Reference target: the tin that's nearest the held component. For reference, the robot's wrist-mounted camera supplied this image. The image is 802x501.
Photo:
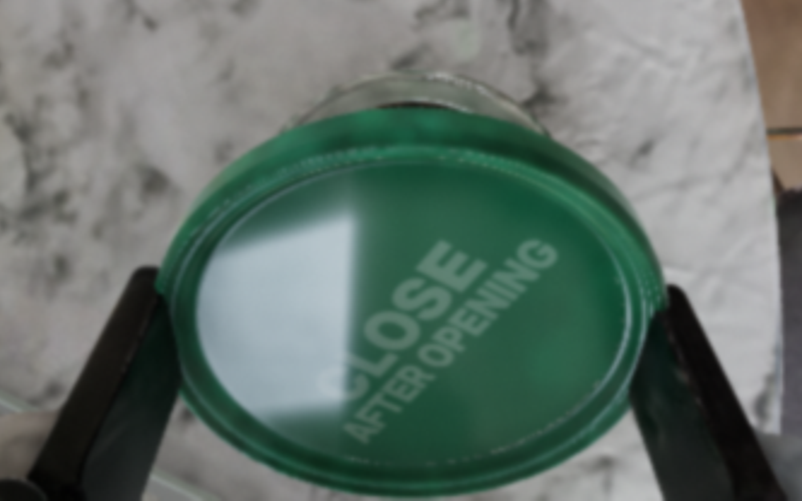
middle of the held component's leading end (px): (409,320)
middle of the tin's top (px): (412,244)
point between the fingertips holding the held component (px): (410,272)
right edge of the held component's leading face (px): (655,319)
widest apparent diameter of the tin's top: 353 px
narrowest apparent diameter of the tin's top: 343 px
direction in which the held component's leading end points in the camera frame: [0.00, -0.50, 0.87]
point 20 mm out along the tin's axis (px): (411,267)
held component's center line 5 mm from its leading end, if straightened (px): (409,331)
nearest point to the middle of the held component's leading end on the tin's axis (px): (410,299)
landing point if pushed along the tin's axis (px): (412,260)
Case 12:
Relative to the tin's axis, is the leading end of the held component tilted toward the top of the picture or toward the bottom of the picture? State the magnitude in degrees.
up, 27.1 deg
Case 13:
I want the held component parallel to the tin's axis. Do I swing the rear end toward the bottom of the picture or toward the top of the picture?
up
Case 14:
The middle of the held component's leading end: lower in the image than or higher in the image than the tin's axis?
lower
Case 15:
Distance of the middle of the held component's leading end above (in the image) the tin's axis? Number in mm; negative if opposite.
-3.9
